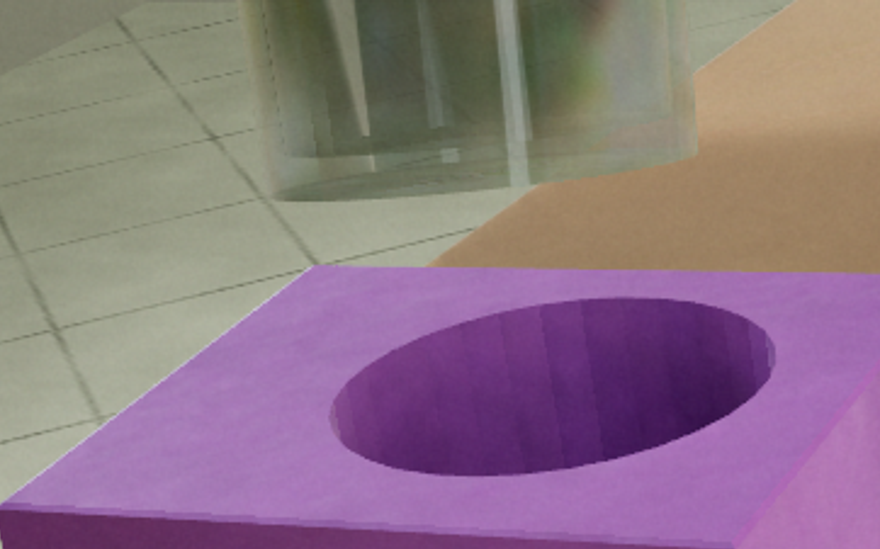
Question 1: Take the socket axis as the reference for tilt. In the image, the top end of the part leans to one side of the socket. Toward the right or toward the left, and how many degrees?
Toward the right, 3°
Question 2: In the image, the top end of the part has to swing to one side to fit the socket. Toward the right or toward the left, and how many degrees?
Toward the left, 3°
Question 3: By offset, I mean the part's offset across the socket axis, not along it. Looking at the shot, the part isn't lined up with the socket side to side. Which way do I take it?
Right
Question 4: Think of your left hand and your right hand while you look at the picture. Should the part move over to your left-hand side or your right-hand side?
It should move over to the right-hand side.
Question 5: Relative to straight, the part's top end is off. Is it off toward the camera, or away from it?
away
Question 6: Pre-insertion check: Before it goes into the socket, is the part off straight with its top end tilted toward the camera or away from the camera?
Its top end is tilted 13° away from the camera.
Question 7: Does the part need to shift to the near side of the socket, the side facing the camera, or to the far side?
far
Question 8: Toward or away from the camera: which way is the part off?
Toward the camera
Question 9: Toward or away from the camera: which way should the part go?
Away from the camera
